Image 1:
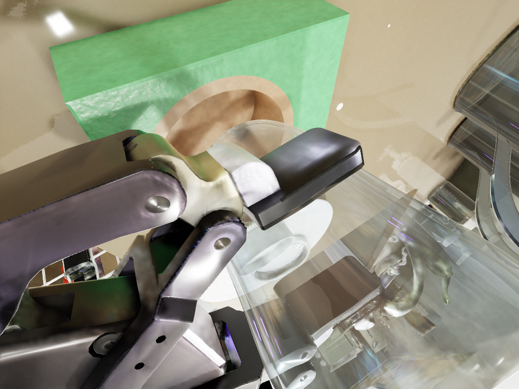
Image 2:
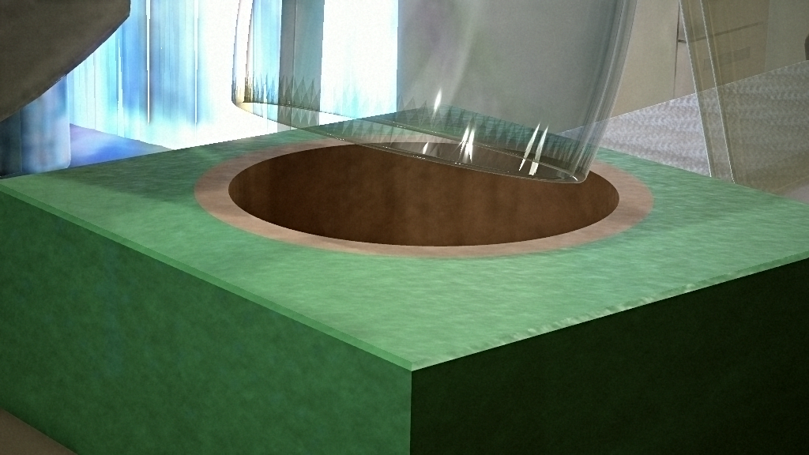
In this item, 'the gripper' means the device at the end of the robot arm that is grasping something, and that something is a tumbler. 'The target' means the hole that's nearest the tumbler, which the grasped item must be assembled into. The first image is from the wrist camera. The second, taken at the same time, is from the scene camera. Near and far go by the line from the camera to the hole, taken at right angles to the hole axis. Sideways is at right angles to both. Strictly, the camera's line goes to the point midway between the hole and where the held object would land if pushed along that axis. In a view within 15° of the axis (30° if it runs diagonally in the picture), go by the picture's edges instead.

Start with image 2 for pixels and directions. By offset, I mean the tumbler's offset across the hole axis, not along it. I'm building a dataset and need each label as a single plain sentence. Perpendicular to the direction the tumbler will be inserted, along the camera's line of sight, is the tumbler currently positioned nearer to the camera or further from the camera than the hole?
It is positioned nearer to the camera.

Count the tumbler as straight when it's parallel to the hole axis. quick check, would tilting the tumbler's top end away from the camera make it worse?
yes

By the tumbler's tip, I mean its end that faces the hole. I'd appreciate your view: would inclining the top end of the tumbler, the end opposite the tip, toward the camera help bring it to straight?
Yes

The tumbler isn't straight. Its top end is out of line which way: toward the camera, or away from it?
away

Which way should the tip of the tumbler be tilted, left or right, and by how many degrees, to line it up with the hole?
Right, 11.3 degrees

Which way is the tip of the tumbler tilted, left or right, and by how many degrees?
Left, 11.3 degrees

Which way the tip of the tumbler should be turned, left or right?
It should be turned to the right.

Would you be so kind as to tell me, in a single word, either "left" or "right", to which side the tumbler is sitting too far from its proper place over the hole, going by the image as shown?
left

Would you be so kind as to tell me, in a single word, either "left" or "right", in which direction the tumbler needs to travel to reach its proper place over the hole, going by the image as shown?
right
